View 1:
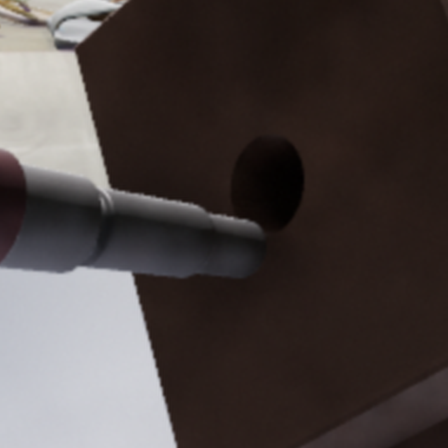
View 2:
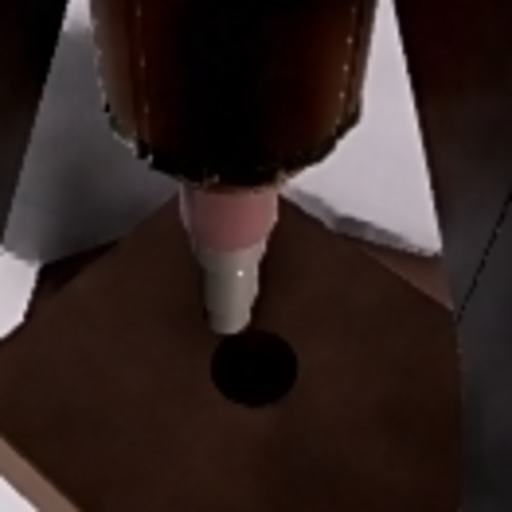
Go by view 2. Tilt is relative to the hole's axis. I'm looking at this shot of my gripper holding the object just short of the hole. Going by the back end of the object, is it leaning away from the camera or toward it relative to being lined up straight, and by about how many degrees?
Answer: Toward the camera, 4°
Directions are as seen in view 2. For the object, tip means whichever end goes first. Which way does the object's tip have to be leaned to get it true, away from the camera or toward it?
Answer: Toward
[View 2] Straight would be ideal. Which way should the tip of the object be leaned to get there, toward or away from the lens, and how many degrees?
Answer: Toward the lens, 4°
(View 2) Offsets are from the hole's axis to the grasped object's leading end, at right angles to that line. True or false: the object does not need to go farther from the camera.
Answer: True
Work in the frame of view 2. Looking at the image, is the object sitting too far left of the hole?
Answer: Yes
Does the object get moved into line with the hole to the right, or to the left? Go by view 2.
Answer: right
